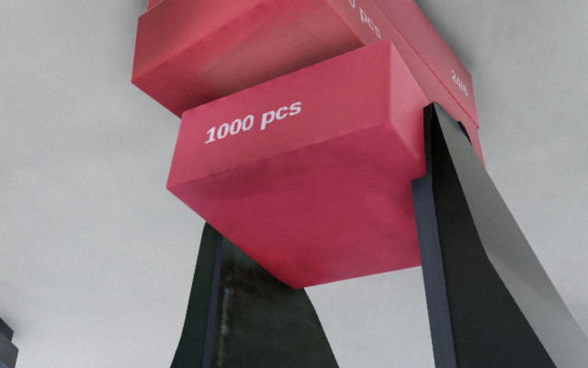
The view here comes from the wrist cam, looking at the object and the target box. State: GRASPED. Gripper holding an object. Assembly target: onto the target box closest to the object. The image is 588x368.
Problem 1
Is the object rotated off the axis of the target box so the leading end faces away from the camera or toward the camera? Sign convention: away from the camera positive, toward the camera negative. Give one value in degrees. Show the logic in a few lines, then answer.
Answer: If it were straight, the object would be seen about 53° from end-on
It's seen about 52° from end-on
Its rear end leans 53 - 52 = 1° toward the camera, so its leading end points away from the camera
Answer: 1
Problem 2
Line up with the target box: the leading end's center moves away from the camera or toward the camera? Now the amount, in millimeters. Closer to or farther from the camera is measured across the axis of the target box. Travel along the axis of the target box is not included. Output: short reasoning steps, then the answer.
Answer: Leading end at [334, 146], target box at [327, 140]
Gap along the axis ≈ 8.0 mm
Pushed straight on, it lands at [333, 112]
Its miss has a component of 28.0 px toward the camera
Scale that way ≈ 3.23 px/mm
Offset = 28.0 / 3.23 = 8.7 mm
Answer: 8.7 mm away
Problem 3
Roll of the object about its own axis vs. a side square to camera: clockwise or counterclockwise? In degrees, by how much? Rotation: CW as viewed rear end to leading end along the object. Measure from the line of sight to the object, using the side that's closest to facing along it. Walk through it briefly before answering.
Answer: Across its leading end, its midline runs from [244, 171] to [438, 116]
Square to the camera, that would run from [226, 139] to [444, 153]
So it's rolled about 30° counterclockwise
Answer: 30° counterclockwise
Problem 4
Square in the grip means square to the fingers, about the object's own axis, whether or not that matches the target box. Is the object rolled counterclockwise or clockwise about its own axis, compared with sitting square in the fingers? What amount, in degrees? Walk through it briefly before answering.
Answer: Across its leading end, its midline runs from [244, 171] to [438, 116]
Square in the fingers, that would run from [252, 178] to [432, 107]
So it's rolled about 7° clockwise
Answer: 7° clockwise
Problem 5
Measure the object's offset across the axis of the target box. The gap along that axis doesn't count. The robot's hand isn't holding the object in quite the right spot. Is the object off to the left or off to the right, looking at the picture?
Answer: It's off to the right.
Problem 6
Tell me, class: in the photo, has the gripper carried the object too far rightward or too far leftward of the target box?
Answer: It has carried it too far rightward.
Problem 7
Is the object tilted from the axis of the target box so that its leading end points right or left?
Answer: right
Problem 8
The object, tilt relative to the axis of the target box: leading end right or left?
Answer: right
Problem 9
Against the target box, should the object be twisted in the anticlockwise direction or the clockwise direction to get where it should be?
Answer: anticlockwise
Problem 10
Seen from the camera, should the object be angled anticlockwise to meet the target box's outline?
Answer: Yes
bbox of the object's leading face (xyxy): [181, 36, 477, 221]
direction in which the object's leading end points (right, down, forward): [0.09, -0.82, 0.56]
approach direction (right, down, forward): [0.01, -0.83, 0.56]
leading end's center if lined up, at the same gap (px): [328, 173]
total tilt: 5°
